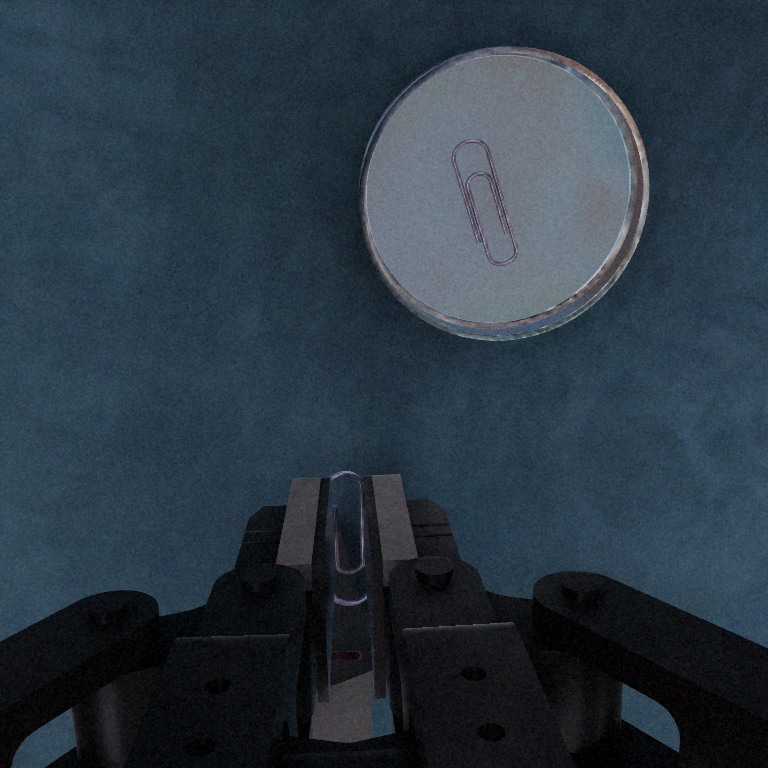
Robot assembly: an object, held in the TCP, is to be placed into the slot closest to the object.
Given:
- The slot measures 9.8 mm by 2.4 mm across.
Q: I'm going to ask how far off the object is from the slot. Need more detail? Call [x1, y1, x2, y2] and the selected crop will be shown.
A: [270, 440, 510, 680]
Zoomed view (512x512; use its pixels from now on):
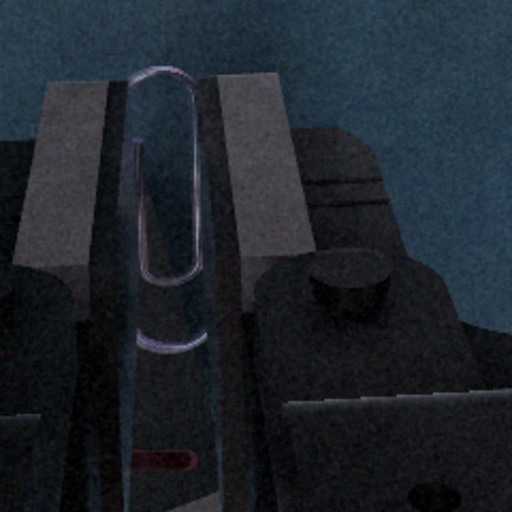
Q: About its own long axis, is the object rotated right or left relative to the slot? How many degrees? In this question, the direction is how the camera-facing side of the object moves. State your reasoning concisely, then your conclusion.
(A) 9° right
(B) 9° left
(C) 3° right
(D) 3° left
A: Across its leading end, its midline runs from x=138, y=357 to x=210, y=347
Matched to the slot, that would run from x=138, y=354 to x=211, y=350
So it's rolled about 9° right
=> A
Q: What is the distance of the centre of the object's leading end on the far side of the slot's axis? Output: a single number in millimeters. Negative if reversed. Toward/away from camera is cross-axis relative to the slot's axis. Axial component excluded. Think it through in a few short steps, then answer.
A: Leading end at x=174, y=352, slot at x=136, y=460
Gap along the axis ≈ 11.1 mm
Pushed straight in, it lands at x=172, y=454
Its miss has a component of 5.2 px away from the camera
Scale that way ≈ 7.13 px/mm
Offset = 5.2 / 7.13 = 0.7 mm
=> +0.7
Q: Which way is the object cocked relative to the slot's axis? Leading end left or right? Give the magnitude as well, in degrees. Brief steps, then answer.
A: Leading end at x=174, y=352
20 mm back along its center line: x=165, y=156
If it were straight, that would be at x=178, y=155
The difference has a component of 12.7 px left
At about 11.73 px/mm, that's 12.7 / 11.73 = 1.1 mm
Its back end leans asin(1.1 / 20) = 3° that way, so its leading end points right
=> right, 3°
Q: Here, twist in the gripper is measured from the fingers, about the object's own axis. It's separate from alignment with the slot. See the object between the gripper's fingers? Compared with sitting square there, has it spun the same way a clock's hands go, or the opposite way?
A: It has spun the opposite way to a clock's hands, by 8°.
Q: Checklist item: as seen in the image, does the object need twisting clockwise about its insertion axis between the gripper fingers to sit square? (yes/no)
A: Yes
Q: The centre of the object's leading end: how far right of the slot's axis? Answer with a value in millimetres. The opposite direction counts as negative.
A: +3.3
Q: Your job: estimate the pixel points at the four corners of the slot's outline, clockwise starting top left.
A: x=82, y=451, x=190, y=451, x=190, y=468, x=81, y=468
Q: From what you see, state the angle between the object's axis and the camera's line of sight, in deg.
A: 54°
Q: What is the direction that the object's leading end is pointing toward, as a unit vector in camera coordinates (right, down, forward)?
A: [0.02, 0.93, 0.37]
